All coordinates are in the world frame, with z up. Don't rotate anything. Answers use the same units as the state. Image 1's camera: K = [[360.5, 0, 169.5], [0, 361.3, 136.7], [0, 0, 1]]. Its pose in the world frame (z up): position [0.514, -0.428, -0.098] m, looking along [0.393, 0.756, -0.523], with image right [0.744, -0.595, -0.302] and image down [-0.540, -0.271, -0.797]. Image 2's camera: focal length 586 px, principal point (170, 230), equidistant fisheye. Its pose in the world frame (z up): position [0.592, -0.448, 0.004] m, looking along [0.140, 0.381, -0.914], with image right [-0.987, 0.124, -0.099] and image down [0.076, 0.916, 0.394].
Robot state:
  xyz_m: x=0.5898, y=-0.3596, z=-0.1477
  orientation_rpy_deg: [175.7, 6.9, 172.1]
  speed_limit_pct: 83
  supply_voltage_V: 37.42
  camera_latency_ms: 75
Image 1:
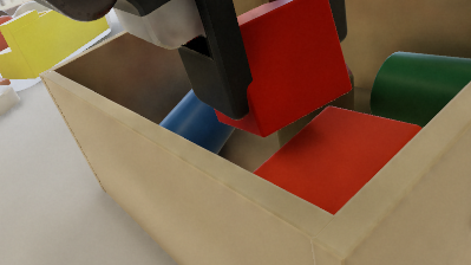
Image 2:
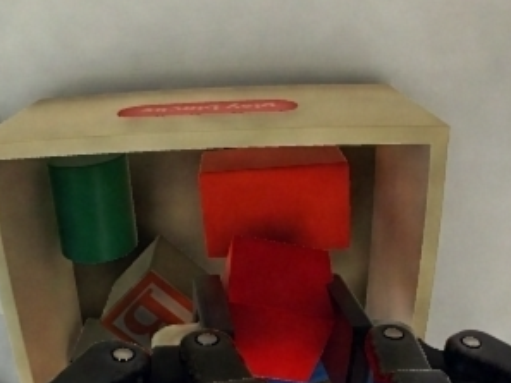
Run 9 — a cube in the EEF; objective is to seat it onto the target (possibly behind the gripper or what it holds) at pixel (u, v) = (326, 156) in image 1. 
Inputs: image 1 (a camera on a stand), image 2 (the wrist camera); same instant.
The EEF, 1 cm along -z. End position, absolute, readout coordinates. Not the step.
x=0.5898, y=-0.3596, z=-0.1577
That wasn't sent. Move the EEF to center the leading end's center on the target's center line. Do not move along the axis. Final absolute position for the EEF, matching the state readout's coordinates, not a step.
x=0.5864, y=-0.3765, z=-0.1477
